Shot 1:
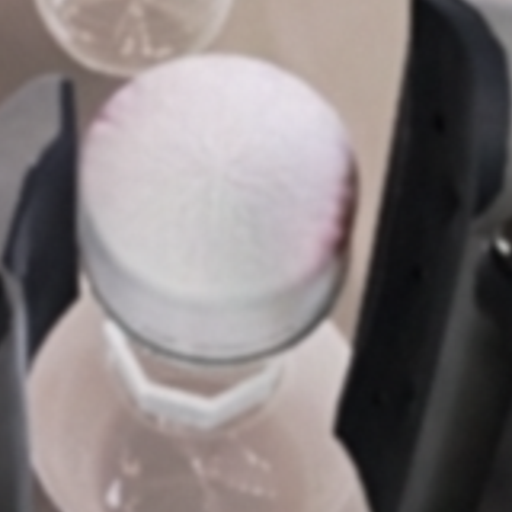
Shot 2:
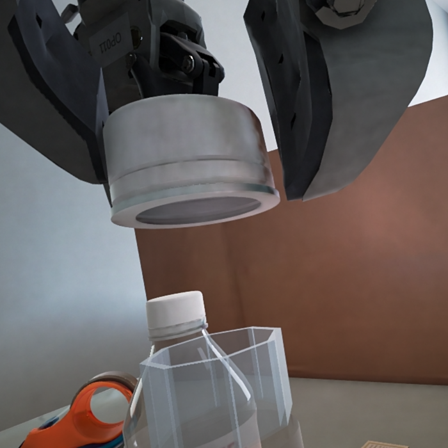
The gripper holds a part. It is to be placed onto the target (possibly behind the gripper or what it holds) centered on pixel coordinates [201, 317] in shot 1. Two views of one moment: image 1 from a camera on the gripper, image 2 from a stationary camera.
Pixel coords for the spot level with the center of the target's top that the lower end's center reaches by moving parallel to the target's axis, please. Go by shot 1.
(208, 298)

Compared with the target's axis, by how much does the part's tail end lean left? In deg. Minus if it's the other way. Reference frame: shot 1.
0

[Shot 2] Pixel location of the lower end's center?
(201, 211)

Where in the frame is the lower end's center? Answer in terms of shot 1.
(216, 240)

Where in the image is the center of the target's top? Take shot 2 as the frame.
(215, 344)

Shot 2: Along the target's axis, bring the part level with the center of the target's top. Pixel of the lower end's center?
(220, 340)

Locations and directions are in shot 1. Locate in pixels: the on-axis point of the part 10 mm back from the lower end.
(219, 206)

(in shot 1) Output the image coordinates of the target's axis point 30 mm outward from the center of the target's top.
(208, 256)

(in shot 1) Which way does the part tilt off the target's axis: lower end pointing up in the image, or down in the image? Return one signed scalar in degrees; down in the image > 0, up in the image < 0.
6

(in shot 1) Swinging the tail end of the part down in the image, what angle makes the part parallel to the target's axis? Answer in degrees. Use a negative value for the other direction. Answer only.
6

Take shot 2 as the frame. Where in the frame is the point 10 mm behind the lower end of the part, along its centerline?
(194, 166)

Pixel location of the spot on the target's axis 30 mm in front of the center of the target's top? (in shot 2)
(193, 198)

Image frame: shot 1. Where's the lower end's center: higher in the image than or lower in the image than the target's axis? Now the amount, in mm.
3 mm higher
